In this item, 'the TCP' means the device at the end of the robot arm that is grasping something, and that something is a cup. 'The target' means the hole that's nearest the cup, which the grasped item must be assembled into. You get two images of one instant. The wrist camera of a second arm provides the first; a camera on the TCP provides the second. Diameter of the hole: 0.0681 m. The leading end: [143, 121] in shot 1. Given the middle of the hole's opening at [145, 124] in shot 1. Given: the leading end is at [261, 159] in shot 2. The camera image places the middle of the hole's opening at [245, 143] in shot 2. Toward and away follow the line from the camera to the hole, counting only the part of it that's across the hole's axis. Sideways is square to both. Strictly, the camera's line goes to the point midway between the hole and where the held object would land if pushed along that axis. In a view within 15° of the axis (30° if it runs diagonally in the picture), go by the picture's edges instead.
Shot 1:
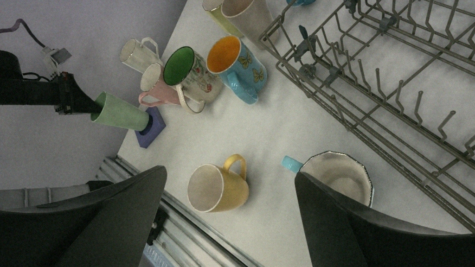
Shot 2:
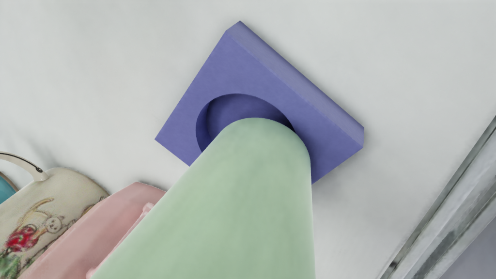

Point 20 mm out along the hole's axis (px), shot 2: [234, 161]
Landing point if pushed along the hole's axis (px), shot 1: [144, 122]
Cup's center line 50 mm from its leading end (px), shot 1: [127, 116]
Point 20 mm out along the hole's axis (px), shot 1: [139, 122]
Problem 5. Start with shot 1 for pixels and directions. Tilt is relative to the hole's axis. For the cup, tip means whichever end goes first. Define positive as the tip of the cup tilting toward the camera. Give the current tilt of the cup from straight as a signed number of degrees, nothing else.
3.7
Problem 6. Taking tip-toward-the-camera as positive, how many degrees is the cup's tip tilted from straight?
3.7 degrees
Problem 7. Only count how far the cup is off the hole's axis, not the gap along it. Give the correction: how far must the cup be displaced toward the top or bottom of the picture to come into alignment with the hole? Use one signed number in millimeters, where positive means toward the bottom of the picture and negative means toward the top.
+6 mm
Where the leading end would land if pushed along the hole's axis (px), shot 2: [262, 156]
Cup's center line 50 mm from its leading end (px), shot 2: [239, 217]
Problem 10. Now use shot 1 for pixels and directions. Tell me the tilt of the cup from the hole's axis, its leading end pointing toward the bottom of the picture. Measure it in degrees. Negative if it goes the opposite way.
-1.1
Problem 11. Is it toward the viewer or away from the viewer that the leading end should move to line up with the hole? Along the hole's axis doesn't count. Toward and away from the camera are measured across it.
Toward
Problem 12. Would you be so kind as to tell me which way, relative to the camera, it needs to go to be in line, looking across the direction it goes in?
Toward the camera
